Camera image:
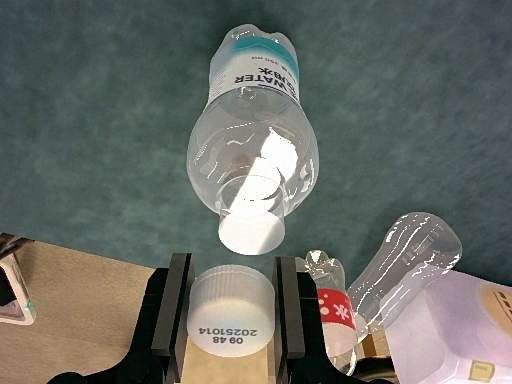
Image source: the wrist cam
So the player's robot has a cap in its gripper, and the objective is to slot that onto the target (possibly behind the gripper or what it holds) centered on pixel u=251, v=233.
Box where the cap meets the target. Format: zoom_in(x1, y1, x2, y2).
zoom_in(80, 120, 320, 360)
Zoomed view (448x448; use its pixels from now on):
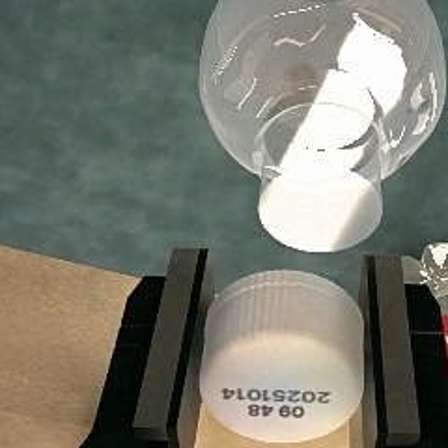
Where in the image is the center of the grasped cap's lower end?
[285, 329]
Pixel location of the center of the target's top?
[320, 210]
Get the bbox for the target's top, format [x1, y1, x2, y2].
[258, 165, 381, 252]
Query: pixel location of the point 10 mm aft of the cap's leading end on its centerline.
[282, 370]
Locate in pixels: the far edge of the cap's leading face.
[283, 384]
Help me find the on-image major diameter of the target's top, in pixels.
124 px
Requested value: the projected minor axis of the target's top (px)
86 px
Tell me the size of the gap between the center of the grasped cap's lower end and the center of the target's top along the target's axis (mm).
19 mm
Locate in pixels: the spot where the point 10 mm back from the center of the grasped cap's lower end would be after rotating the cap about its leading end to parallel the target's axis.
[282, 376]
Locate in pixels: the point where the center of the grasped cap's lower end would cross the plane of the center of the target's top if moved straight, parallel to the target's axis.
[289, 253]
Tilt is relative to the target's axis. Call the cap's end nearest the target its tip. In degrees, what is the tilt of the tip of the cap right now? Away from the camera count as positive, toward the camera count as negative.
+9.1°
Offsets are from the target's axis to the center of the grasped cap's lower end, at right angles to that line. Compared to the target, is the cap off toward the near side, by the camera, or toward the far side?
Toward the far side, 13 mm.
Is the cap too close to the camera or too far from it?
Too far
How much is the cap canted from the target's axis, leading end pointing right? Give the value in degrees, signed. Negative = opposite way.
-0.1
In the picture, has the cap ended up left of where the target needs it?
Yes
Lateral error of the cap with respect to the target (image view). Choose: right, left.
Left
